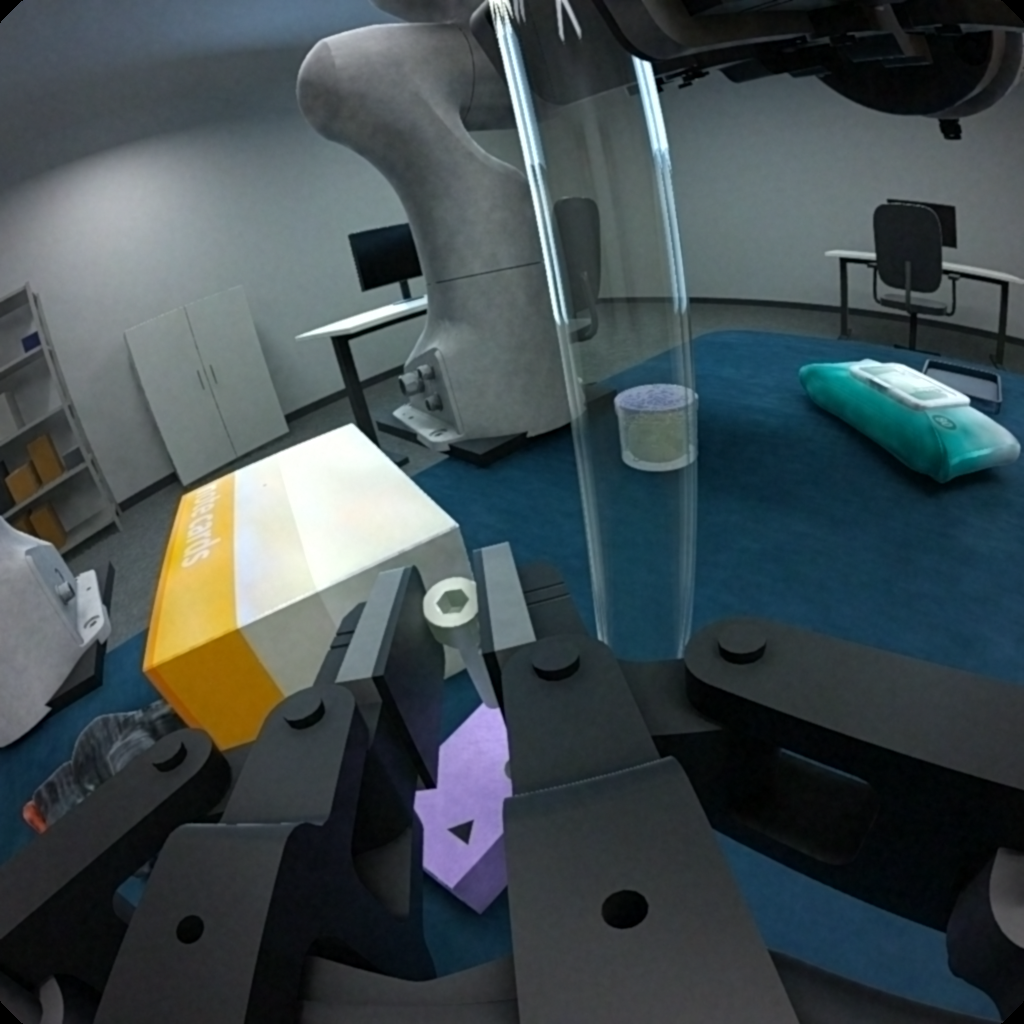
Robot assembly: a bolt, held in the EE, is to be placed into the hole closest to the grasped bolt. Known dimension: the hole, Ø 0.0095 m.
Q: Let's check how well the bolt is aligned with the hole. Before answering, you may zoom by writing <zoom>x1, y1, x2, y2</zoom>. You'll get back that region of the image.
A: <zoom>350, 530, 640, 820</zoom>
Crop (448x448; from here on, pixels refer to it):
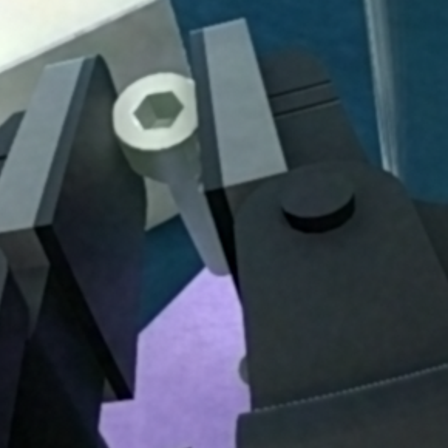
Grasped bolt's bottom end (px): (223, 262)
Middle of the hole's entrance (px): (263, 367)
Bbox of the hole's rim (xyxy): [238, 346, 288, 388]
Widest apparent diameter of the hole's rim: 50 px
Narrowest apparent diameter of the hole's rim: 41 px
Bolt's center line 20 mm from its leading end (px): (196, 201)
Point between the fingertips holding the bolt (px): (167, 138)
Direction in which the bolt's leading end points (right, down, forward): [0.16, 0.73, 0.66]
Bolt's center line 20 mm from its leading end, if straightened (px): (194, 179)
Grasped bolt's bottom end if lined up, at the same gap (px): (228, 270)
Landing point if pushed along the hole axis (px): (258, 359)
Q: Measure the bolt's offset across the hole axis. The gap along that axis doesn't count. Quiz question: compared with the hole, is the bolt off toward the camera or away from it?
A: Away from it
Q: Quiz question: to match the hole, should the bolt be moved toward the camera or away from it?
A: Toward it
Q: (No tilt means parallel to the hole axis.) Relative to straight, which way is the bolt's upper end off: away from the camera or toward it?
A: Its upper end is off toward the camera.
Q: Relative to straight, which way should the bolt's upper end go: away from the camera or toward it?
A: Its upper end should go away from the camera.
